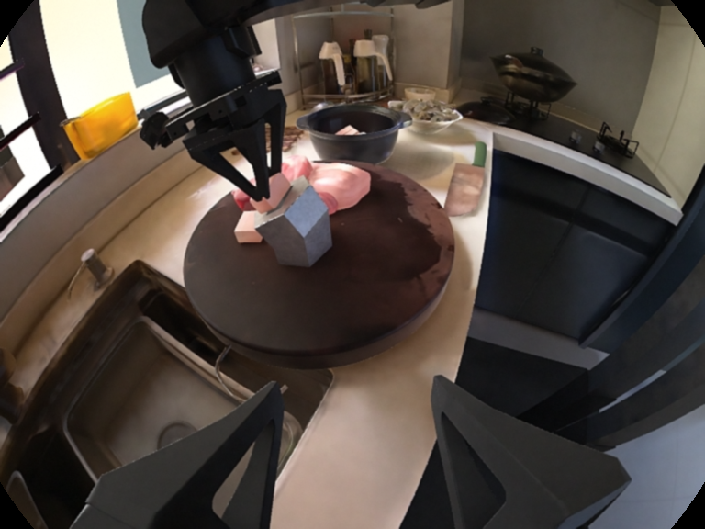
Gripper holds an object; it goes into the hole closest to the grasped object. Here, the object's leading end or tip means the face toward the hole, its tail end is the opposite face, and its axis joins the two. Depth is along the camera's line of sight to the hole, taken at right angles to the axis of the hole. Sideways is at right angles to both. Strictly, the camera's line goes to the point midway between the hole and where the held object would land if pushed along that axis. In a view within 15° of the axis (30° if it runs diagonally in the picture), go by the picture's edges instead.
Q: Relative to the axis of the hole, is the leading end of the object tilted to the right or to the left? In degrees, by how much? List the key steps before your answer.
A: Leading end at (276, 199)
10 mm back along its center line: (270, 192)
If it were straight, that would be at (270, 192)
The difference has a component of 0.1 px to the right
At about 1.04 px/mm, that's 0.1 / 1.04 = 0.1 mm
Its tail end leans asin(0.1 / 10) = 1° that way, so its leading end points to the left
Answer: 1° left
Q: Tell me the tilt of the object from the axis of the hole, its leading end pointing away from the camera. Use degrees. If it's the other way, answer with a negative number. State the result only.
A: 0
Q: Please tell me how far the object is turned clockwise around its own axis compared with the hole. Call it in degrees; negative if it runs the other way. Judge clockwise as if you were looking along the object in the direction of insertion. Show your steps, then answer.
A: Across its leading end, its midline runs from (267, 212) to (284, 188)
Matched to the hole, that would run from (269, 211) to (282, 189)
So it's rolled about 8° clockwise
Answer: 8
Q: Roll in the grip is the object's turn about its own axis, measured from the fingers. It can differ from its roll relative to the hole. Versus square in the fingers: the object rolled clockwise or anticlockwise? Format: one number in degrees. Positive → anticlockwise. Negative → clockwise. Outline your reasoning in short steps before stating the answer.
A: Across its leading end, its midline runs from (267, 212) to (284, 188)
Square in the fingers, that would run from (270, 211) to (282, 189)
So it's rolled about 10° clockwise
Answer: -10
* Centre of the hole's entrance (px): (279, 199)
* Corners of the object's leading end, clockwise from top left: (277, 191), (291, 185), (275, 209), (260, 215)
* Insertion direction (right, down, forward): [0.50, 0.63, 0.60]
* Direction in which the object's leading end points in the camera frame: [0.49, 0.64, 0.59]
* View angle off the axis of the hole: 73°
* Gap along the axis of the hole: 2.1 mm
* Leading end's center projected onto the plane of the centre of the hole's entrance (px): (277, 201)
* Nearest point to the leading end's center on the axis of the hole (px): (278, 198)
